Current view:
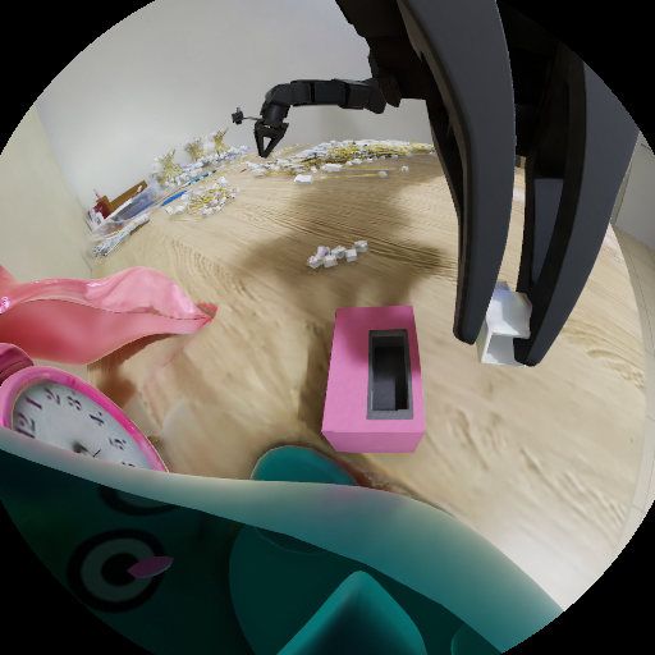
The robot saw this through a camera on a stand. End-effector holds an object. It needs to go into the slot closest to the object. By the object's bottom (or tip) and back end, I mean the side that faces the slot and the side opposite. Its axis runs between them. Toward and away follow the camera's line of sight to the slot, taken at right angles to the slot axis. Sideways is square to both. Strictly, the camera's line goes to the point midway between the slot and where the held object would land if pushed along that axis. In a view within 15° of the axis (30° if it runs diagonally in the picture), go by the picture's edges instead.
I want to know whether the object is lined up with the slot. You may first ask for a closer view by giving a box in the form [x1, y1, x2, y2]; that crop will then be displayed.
[365, 220, 655, 510]
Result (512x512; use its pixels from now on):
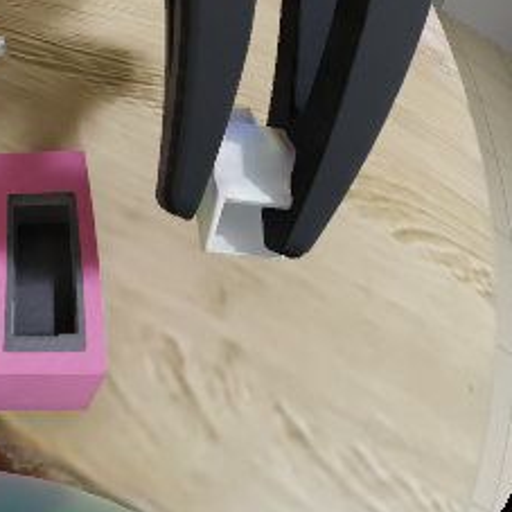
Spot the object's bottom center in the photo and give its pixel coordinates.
(226, 192)
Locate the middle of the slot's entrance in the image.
(44, 264)
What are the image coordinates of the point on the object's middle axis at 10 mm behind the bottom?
(242, 120)
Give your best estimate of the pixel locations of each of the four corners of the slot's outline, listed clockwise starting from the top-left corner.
(13, 206), (70, 204), (78, 334), (11, 335)
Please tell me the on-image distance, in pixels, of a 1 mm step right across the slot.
5.4
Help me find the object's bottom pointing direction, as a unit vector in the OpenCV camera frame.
[0.11, 0.84, 0.53]
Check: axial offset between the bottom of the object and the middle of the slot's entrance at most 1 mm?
no
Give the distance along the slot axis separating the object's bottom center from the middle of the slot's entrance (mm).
27.0 mm
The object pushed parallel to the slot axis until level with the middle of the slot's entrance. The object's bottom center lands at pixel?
(177, 289)
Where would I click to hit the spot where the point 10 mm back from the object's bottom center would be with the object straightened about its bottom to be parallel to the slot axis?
(250, 135)
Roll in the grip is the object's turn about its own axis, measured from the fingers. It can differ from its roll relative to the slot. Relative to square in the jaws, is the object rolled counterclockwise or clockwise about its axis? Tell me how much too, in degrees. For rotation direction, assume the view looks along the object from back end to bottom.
counterclockwise, 8°
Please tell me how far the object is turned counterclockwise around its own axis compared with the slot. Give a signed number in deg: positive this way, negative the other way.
-13
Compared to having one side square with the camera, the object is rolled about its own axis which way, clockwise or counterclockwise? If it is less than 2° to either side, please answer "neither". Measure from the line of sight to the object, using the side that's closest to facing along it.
counterclockwise
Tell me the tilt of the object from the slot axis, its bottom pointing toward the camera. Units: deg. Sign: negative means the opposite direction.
17
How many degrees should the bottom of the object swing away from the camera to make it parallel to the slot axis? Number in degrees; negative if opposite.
17
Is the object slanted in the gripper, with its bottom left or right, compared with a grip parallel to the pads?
right
